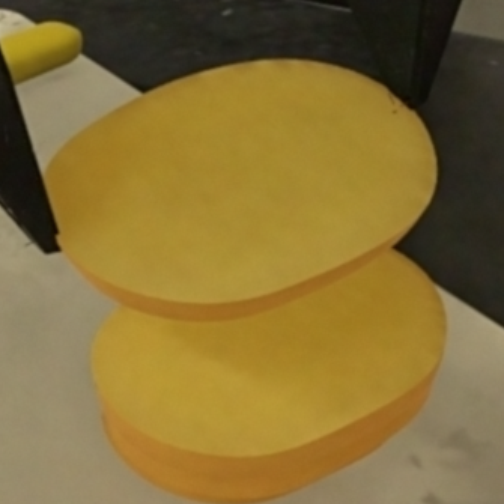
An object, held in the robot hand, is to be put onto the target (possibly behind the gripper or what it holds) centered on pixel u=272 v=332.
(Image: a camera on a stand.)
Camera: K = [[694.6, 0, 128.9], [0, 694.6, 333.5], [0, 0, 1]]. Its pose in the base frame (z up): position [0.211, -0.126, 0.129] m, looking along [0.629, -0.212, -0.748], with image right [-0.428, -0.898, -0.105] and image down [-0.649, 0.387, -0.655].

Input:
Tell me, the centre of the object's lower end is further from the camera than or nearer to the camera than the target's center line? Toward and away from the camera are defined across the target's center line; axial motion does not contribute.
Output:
Further
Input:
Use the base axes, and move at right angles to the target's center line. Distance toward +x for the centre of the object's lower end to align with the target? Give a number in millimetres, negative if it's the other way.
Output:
-13.4
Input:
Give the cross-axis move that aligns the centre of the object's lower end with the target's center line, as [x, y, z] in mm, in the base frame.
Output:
[-13.4, 0.0, 0.0]
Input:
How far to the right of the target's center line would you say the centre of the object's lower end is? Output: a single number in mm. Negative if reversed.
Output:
-7.5
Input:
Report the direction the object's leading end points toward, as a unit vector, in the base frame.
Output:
[0.17, 0.01, -0.98]
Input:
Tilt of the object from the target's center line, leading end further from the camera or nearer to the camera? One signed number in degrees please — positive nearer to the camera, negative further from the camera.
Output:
-8
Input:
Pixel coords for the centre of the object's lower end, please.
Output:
[238, 191]
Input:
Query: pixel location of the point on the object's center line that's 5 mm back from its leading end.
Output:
[241, 170]
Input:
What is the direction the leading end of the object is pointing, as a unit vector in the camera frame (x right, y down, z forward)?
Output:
[0.02, 0.54, 0.84]
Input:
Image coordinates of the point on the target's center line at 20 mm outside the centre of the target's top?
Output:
[277, 258]
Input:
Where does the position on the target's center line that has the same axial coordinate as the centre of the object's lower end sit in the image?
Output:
[279, 231]
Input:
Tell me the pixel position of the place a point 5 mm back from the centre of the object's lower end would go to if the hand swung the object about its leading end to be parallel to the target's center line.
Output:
[239, 168]
